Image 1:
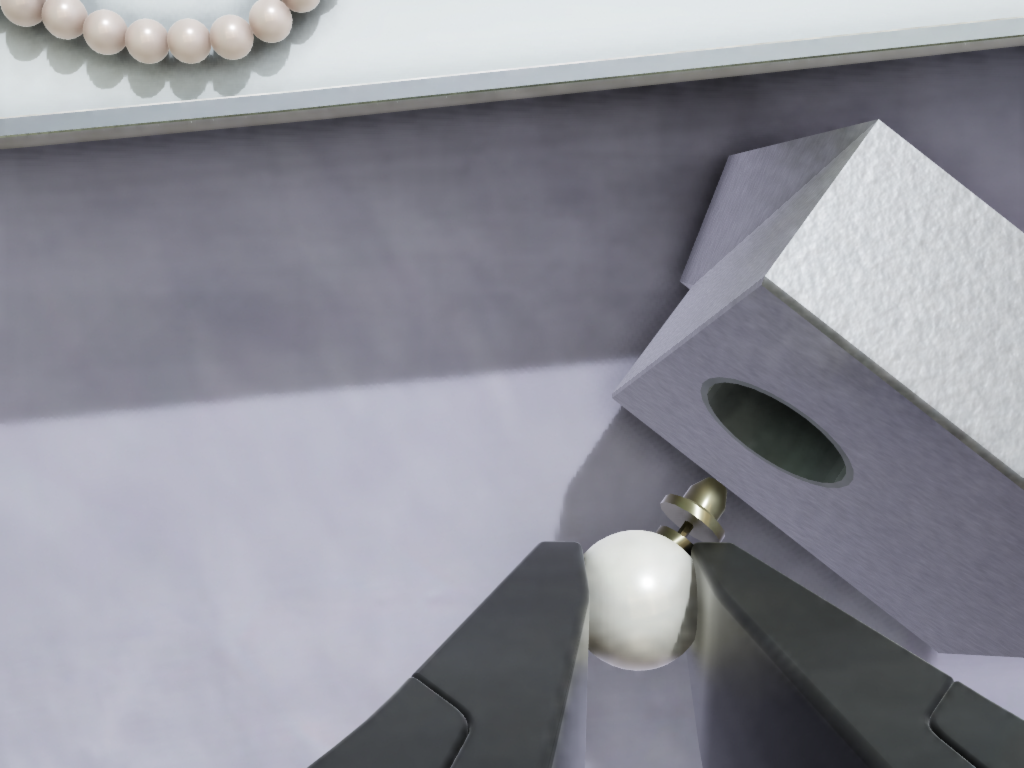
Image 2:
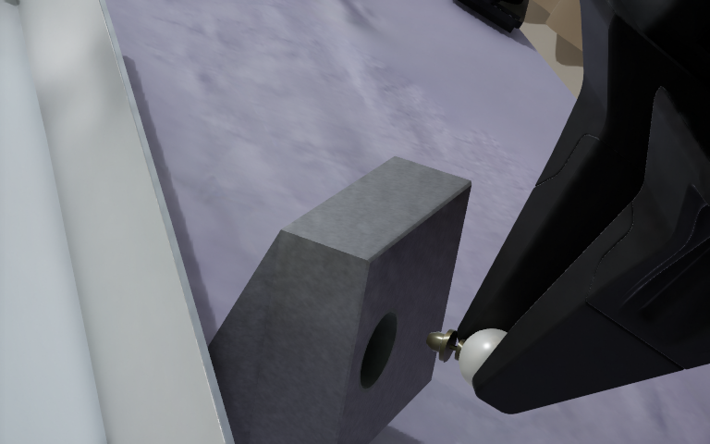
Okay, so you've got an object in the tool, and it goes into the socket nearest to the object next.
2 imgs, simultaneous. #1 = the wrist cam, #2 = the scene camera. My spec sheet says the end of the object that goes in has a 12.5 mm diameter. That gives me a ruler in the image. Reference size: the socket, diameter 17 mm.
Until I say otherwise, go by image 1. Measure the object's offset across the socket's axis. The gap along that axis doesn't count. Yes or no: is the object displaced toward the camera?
Yes
